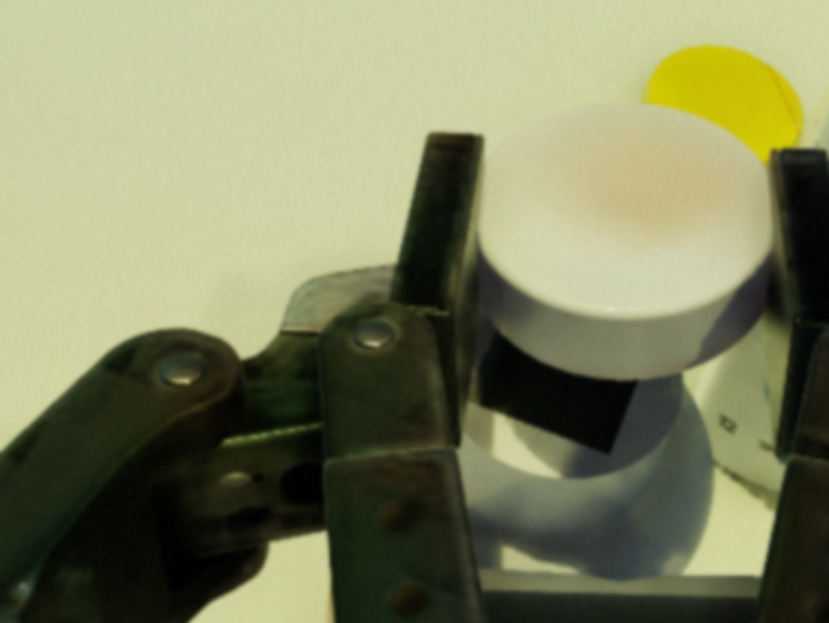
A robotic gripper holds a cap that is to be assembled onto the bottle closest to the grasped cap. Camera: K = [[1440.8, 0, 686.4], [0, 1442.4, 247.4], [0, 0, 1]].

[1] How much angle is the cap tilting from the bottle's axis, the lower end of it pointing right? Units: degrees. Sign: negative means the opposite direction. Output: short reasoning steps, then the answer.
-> Lower end at (624, 265)
10 mm back along its center line: (625, 211)
If it were straight, that would be at (640, 219)
The difference has a component of 16.1 px left
At about 7.82 px/mm, that's 16.1 / 7.82 = 2.1 mm
Its rear end leans asin(2.1 / 10) = 12° that way, so its lower end points right
Final answer: 12
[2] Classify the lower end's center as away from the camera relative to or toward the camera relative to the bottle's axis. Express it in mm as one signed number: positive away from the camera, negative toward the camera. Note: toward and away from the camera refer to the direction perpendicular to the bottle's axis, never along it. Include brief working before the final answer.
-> Lower end at (624, 265), bottle at (562, 367)
Gap along the axis ≈ 16.9 mm
Pushed straight on, it lands at (600, 337)
Its miss has a component of 40.4 px away from the camera
Scale that way ≈ 5.84 px/mm
Offset = 40.4 / 5.84 = 6.9 mm
Final answer: 6.9
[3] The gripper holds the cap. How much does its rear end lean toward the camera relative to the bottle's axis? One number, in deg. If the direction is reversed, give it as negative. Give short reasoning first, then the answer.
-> Lower end at (624, 265)
10 mm back along its center line: (625, 211)
If it were straight, that would be at (640, 219)
The difference has a component of 3.6 px away from the camera
At about 5.89 px/mm, that's 3.6 / 5.89 = 0.6 mm
Its rear end leans asin(0.6 / 10) = 3° that way, so its lower end points toward the camera
Final answer: -3
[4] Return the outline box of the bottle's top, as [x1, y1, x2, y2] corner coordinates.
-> [435, 267, 683, 478]
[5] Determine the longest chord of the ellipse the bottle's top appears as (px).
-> 250 px
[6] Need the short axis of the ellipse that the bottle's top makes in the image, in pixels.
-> 207 px
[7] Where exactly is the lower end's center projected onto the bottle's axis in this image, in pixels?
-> (583, 296)
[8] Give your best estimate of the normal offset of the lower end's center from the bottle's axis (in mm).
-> 7.9 mm
